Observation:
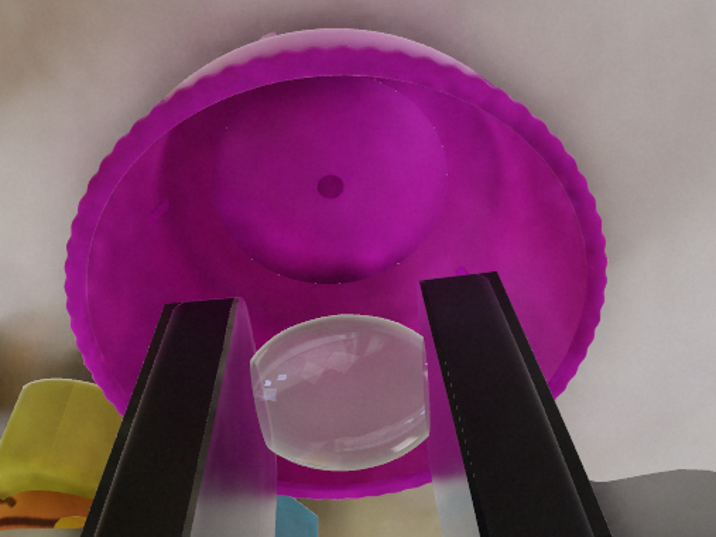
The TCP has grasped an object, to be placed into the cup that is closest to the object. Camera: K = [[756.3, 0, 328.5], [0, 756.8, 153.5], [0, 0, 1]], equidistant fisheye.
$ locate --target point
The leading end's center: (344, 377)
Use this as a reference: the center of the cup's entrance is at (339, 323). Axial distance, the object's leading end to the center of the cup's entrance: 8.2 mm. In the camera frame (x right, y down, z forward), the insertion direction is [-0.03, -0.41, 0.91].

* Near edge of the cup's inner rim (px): (321, 76)
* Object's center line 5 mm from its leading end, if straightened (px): (346, 412)
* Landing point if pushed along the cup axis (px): (340, 326)

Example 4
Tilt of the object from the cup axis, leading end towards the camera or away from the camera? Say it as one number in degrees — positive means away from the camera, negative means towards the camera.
-5

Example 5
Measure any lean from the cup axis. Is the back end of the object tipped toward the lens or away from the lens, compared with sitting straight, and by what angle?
Away from the lens, 5°

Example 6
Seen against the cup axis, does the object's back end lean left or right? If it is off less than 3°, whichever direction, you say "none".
none
